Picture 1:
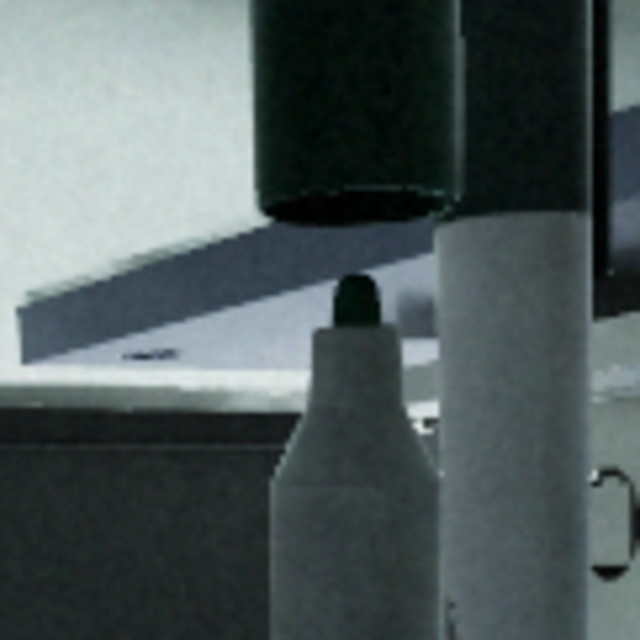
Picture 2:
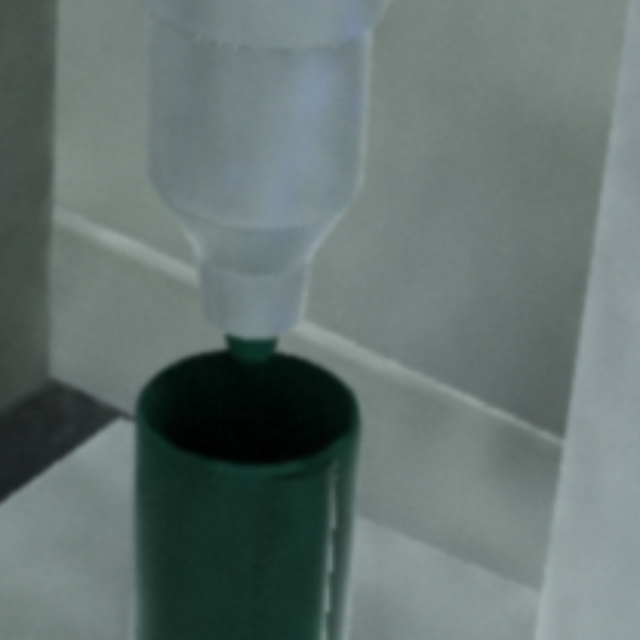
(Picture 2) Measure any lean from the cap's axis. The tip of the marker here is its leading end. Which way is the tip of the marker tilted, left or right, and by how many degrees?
Right, 2 degrees

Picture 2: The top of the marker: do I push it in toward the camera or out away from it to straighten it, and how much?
Out away from the camera, 3 degrees
